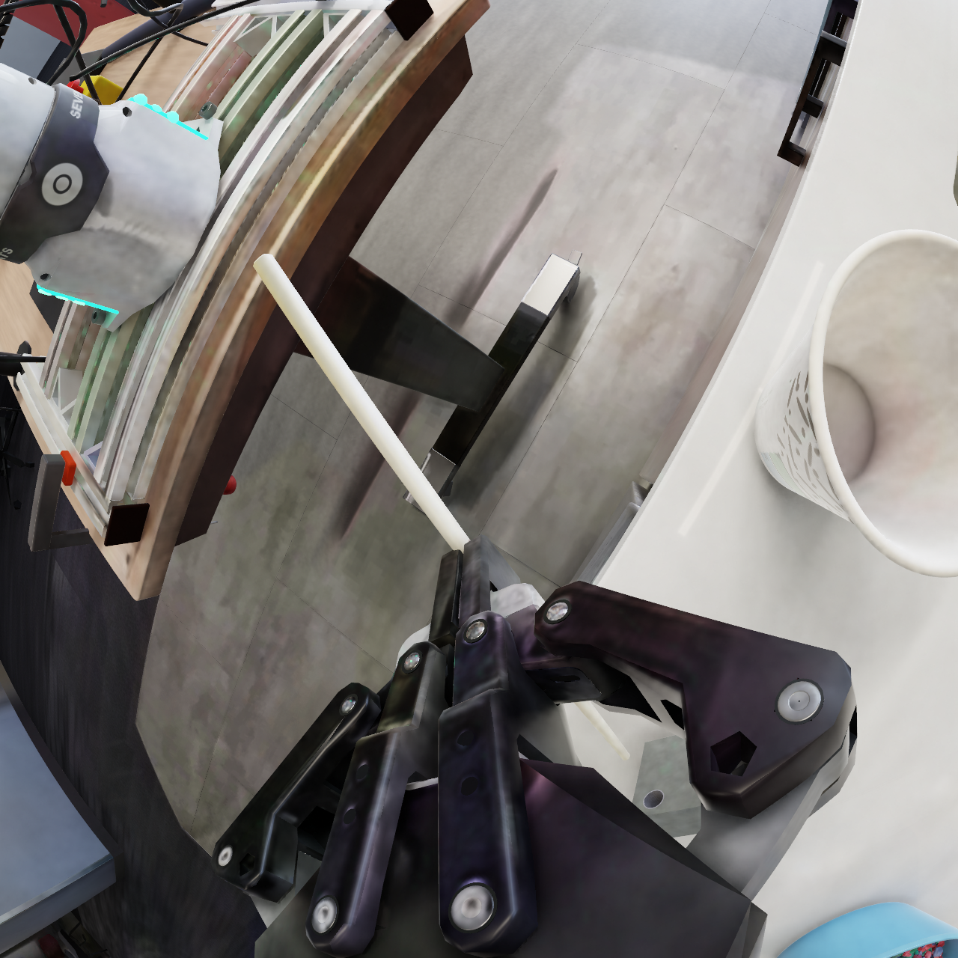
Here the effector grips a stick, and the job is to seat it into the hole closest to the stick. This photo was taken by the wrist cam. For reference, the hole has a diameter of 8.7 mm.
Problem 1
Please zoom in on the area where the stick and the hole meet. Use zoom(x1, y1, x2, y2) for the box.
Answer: zoom(560, 700, 700, 840)
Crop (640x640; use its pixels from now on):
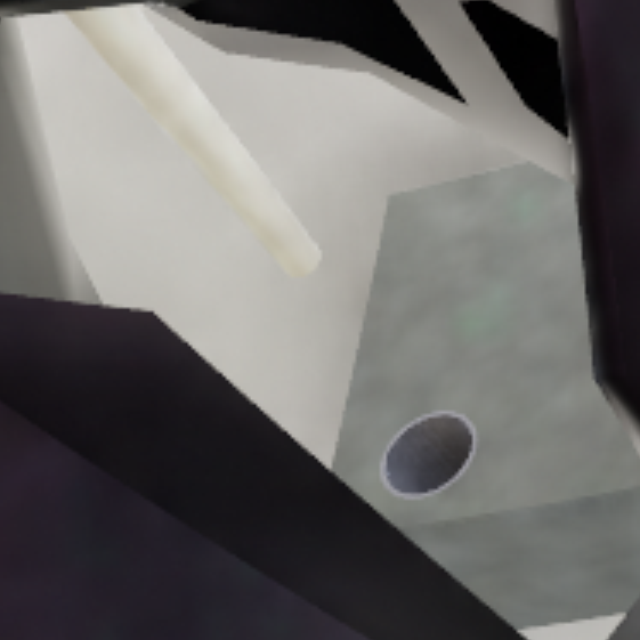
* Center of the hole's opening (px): (428, 454)
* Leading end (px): (304, 263)
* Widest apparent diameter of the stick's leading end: 41 px
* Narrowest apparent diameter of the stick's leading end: 29 px
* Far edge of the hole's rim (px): (407, 429)
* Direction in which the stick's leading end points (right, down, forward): [0.55, 0.80, 0.24]
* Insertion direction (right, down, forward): [0.58, 0.80, 0.11]
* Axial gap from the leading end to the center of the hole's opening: 24 mm
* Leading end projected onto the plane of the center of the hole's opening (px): (416, 396)

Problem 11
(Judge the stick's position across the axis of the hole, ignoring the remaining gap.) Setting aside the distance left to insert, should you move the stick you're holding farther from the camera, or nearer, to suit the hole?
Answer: Nearer

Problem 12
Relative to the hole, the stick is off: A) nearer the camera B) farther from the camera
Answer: B

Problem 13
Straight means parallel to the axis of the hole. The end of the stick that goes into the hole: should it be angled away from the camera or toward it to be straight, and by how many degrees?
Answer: Toward the camera, 8°

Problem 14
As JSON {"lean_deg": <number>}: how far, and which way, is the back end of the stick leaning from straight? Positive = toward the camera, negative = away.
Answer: {"lean_deg": 8}
